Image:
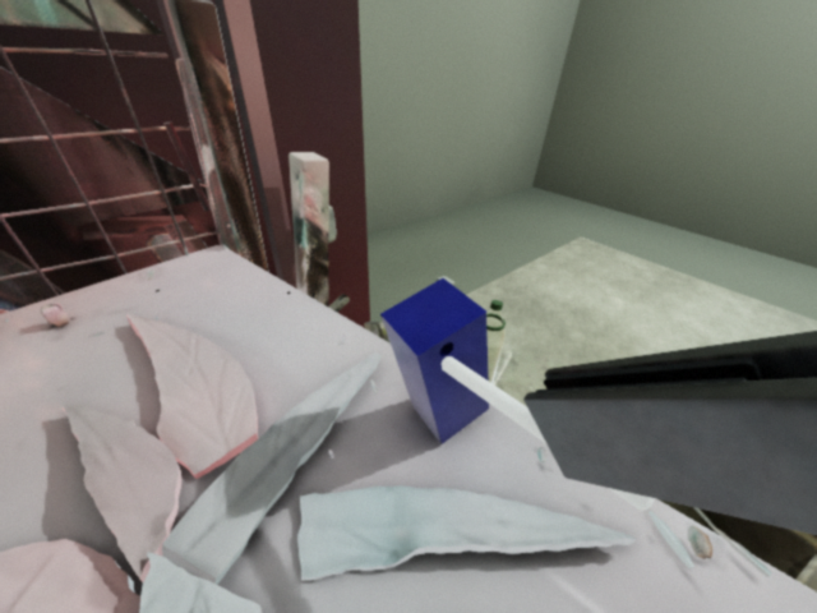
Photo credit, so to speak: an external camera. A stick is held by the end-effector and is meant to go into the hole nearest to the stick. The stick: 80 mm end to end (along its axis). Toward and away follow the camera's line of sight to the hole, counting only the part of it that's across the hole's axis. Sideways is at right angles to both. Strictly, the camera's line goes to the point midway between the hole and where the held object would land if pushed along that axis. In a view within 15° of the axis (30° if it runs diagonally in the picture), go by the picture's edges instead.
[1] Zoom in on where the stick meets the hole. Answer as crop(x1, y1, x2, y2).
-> crop(390, 310, 520, 440)
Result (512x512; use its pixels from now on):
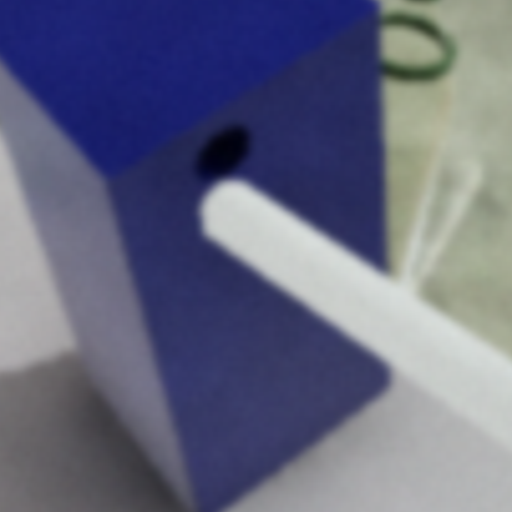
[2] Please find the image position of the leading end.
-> (212, 199)
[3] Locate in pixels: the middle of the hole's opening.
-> (223, 153)
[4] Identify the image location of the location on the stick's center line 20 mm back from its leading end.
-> (366, 305)
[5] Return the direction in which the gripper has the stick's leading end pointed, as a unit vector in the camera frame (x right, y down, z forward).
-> [-0.71, -0.44, 0.54]
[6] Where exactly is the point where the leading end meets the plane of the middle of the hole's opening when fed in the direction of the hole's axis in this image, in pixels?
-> (192, 179)
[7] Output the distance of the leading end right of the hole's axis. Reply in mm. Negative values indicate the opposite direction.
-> -4
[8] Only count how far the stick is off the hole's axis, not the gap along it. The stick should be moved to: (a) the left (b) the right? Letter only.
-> b
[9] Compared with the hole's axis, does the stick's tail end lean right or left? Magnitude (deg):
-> 11° right
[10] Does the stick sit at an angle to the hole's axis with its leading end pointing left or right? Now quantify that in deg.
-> 11° left
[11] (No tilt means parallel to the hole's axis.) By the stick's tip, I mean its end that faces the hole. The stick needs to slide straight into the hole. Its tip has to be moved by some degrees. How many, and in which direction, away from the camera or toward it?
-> 9 degrees, away from the camera.
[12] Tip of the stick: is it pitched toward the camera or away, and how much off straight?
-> Toward, 9°
